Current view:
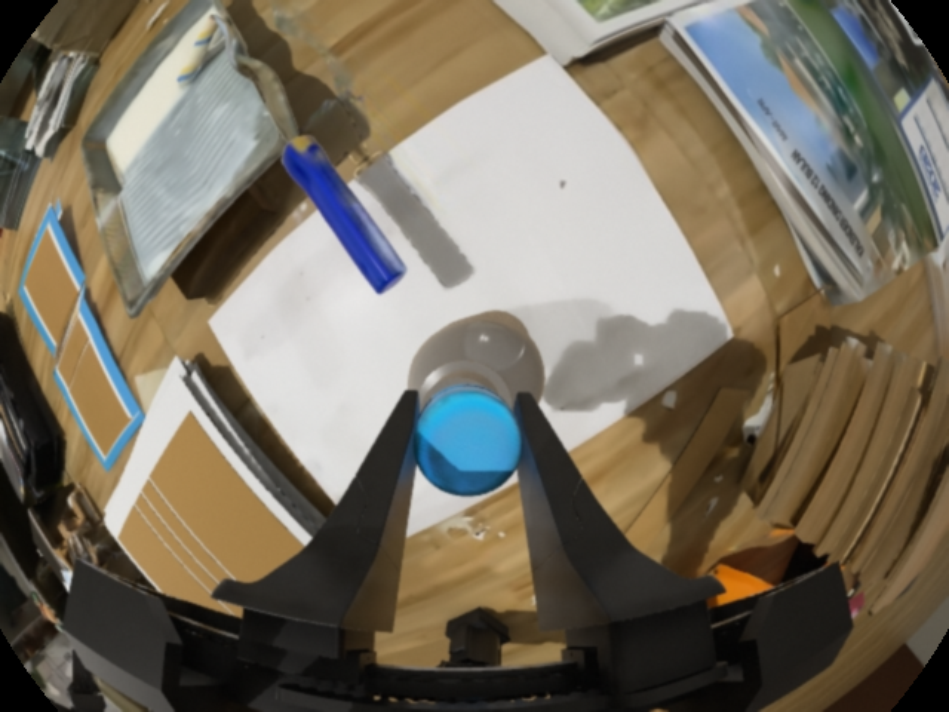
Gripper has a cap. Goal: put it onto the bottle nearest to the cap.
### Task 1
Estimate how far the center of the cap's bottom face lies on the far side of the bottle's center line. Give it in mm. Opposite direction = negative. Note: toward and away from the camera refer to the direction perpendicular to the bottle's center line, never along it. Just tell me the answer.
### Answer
2.8
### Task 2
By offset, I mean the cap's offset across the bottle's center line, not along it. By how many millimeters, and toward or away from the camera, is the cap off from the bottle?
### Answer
2.8 mm away from the camera.
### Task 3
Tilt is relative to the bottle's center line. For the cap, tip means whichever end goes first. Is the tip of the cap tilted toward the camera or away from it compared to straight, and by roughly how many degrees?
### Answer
Away from the camera, 11°
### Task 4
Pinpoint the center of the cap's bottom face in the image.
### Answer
[466, 433]
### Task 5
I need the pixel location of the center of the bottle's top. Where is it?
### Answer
[459, 415]
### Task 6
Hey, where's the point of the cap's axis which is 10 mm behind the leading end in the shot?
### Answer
[468, 441]
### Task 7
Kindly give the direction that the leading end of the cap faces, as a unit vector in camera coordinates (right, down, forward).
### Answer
[-0.07, -0.03, 1.00]
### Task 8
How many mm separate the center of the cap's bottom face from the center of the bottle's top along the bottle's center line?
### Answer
6.8 mm
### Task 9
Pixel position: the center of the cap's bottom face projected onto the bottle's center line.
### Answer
[456, 422]
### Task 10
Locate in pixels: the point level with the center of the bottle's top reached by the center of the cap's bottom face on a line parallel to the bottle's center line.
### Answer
[468, 425]
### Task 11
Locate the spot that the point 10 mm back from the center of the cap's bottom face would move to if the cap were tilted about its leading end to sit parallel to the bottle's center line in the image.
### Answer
[463, 447]
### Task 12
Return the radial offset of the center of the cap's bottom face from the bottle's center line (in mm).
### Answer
4.9
